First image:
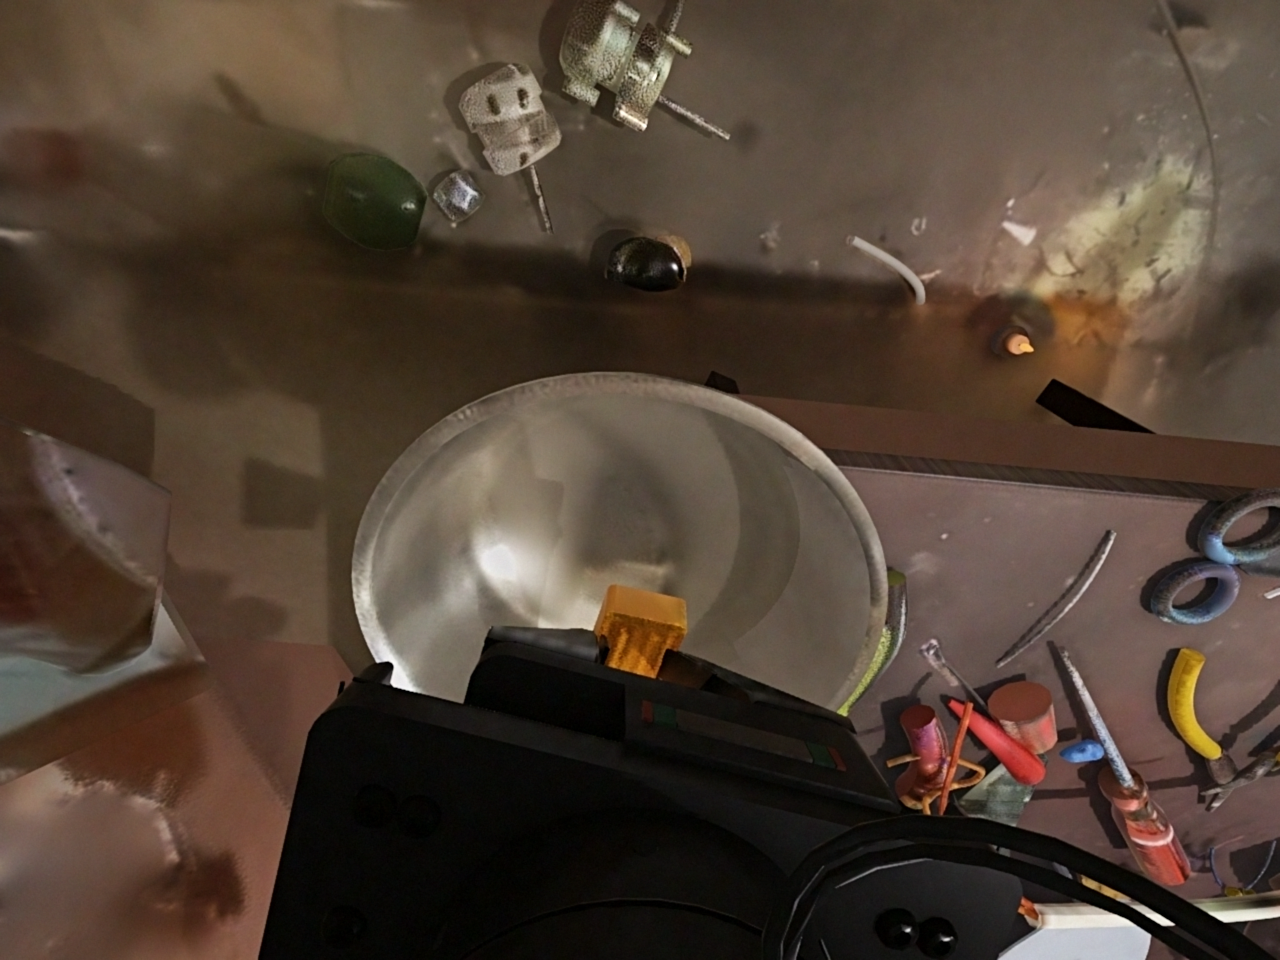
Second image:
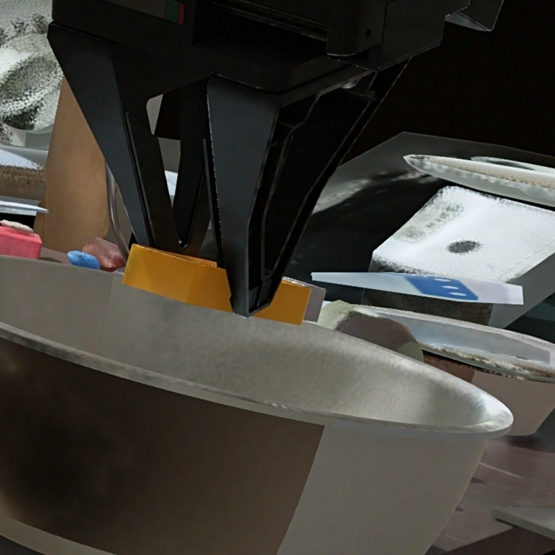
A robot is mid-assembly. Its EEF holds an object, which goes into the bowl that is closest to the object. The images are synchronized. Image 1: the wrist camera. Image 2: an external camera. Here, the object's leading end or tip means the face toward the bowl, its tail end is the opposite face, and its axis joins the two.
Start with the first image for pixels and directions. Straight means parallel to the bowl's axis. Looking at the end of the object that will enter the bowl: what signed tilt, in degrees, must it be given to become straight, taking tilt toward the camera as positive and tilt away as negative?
-5°
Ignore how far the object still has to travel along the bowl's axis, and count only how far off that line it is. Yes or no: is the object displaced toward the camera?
No
